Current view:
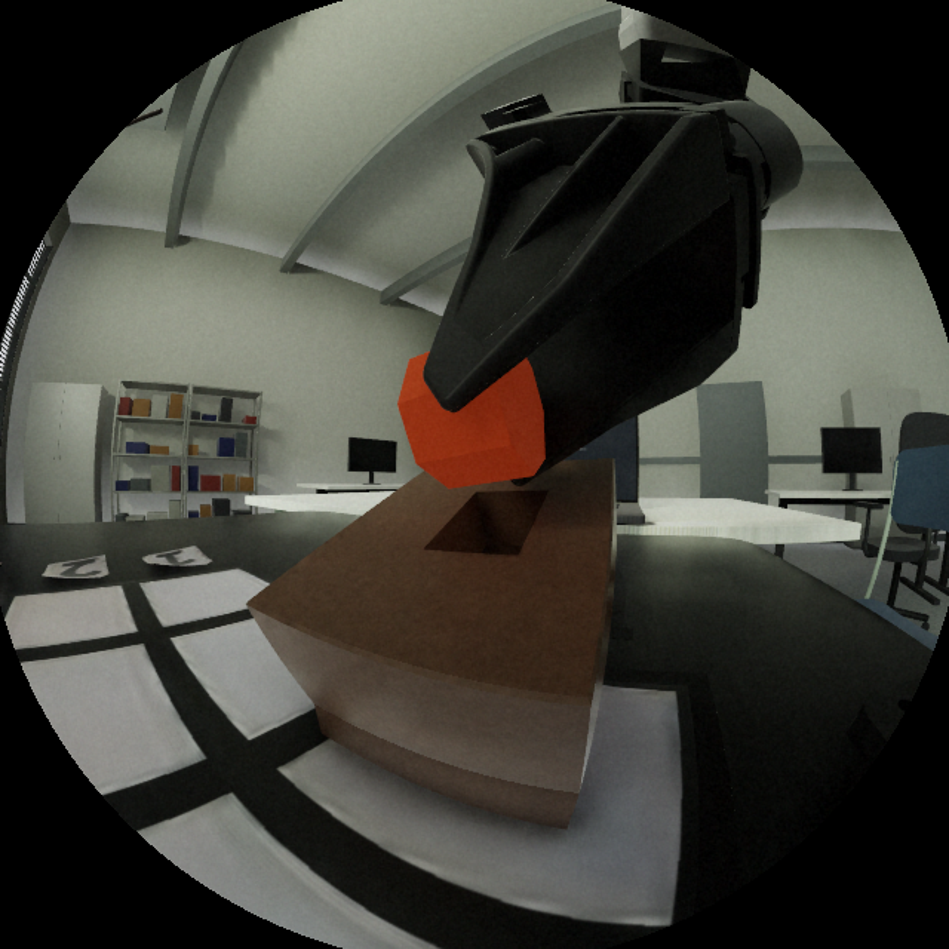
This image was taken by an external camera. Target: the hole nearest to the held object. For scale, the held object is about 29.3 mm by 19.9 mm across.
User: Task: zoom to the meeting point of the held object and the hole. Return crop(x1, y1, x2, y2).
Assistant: crop(380, 370, 630, 620)
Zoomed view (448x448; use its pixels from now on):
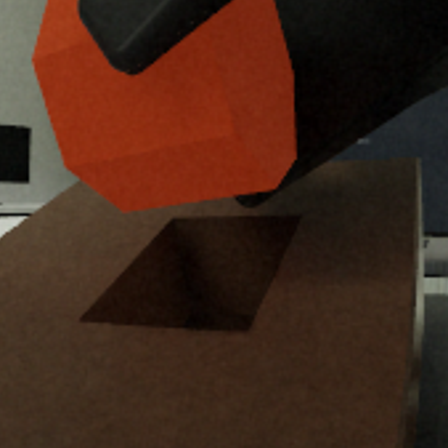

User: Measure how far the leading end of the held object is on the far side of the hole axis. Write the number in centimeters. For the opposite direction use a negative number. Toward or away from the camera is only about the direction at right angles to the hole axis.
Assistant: -0.03

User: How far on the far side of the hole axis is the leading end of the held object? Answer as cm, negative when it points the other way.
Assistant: -0.03

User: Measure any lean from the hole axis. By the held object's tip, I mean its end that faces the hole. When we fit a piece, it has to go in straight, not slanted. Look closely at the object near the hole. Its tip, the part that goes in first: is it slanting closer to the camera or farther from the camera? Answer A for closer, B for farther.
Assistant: A

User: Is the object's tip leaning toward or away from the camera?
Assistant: It's leaning toward the camera.

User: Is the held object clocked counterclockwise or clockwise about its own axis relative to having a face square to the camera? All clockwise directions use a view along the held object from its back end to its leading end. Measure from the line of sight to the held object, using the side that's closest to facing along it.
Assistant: clockwise

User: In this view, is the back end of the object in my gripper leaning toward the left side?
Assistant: Yes

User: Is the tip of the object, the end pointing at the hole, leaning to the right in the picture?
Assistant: Yes

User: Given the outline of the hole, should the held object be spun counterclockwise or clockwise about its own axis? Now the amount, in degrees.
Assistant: 0.2 degrees clockwise

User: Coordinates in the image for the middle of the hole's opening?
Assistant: (202, 263)

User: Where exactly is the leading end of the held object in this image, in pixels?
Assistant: (212, 184)

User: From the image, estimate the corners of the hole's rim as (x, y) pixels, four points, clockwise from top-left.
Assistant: (172, 217), (303, 214), (247, 332), (77, 321)

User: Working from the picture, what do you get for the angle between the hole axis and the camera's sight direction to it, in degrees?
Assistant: 64.1

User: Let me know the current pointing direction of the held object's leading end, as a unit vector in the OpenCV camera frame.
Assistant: [0.27, 0.93, 0.24]

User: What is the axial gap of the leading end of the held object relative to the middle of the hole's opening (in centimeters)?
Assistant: 1.05

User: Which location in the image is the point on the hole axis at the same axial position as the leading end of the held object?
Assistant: (188, 187)

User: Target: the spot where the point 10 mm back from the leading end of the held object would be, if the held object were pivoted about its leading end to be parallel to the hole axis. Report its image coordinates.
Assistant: (198, 106)

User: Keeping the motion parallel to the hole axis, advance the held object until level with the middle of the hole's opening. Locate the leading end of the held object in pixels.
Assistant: (225, 260)
